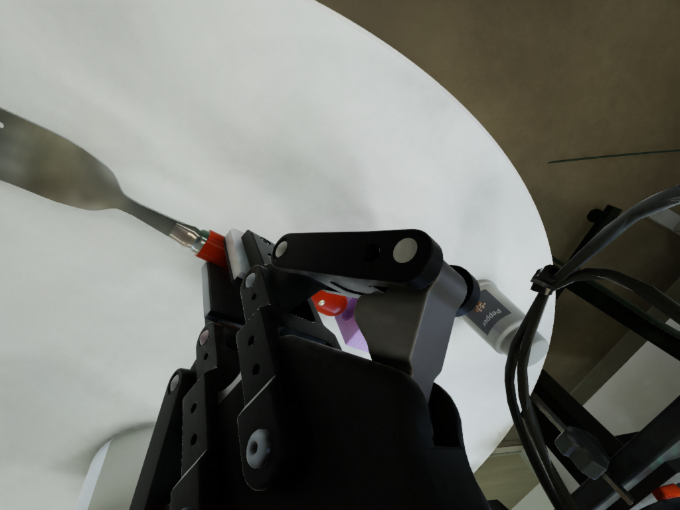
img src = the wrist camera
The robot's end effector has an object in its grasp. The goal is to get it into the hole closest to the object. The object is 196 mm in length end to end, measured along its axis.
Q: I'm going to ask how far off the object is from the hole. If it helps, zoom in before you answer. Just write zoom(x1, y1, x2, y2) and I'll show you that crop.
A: zoom(310, 260, 410, 360)
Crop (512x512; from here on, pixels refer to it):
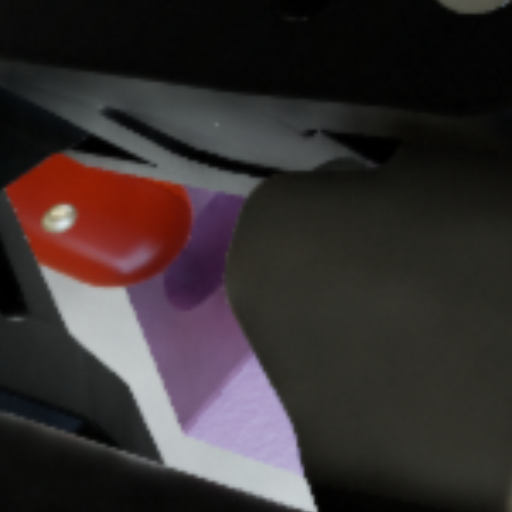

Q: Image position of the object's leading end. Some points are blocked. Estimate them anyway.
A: (173, 246)

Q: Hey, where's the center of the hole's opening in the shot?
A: (216, 240)

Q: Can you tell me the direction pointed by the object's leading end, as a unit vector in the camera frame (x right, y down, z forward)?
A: [0.71, 0.42, 0.56]

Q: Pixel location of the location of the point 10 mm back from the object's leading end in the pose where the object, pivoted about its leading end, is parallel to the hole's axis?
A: (109, 219)

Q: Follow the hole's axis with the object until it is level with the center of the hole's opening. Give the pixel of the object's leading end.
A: (187, 253)

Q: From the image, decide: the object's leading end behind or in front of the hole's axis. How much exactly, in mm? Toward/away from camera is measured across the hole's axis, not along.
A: 4.4 mm behind

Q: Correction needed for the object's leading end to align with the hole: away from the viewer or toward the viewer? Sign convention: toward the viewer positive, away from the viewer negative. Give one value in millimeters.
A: 4.4
